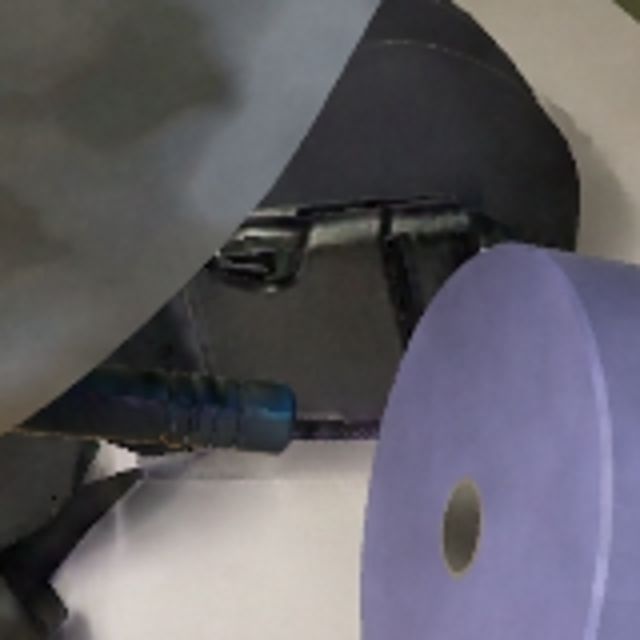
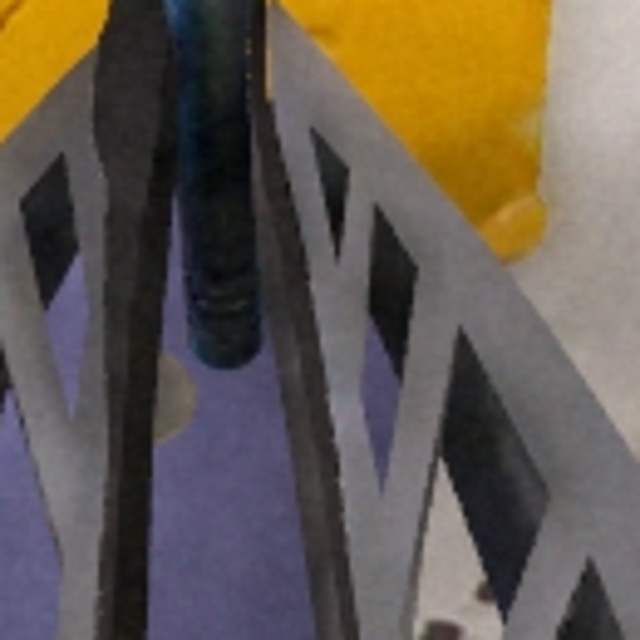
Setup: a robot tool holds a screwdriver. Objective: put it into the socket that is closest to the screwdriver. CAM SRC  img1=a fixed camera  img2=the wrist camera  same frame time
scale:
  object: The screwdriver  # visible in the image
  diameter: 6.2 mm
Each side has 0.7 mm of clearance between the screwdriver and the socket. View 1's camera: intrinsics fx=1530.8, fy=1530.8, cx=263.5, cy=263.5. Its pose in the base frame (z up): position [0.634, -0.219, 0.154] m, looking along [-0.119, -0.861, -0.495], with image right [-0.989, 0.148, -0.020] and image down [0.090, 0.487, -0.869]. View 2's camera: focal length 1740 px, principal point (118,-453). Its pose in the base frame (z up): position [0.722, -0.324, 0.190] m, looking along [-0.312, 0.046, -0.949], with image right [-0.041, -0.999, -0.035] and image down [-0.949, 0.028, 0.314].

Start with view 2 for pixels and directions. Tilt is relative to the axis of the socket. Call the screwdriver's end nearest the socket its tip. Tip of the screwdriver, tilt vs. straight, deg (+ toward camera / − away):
2.6°
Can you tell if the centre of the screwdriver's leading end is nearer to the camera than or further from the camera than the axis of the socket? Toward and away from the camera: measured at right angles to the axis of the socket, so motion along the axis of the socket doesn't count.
Nearer
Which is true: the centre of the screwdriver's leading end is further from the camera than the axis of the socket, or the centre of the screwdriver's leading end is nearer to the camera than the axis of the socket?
Nearer
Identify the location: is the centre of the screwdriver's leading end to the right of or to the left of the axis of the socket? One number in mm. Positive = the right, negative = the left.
6.8
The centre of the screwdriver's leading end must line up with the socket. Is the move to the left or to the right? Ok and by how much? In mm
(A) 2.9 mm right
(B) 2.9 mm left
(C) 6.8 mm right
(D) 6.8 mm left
D
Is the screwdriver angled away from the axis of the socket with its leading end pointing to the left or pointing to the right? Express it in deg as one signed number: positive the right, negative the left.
0.8
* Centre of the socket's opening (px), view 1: (460,527)
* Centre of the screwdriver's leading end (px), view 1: (287,419)
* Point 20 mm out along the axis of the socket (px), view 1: (234,498)
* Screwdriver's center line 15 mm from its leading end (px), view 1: (113,402)
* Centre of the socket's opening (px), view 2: (146,397)
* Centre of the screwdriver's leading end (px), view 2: (225,338)
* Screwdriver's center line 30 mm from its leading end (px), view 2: (212,82)
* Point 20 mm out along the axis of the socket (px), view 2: (136,262)
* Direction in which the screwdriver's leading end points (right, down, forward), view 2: [0.06, 0.84, 0.53]
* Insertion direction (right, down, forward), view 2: [0.05, 0.82, 0.57]
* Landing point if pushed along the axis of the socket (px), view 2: (228,440)
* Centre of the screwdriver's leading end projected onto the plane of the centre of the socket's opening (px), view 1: (454,443)
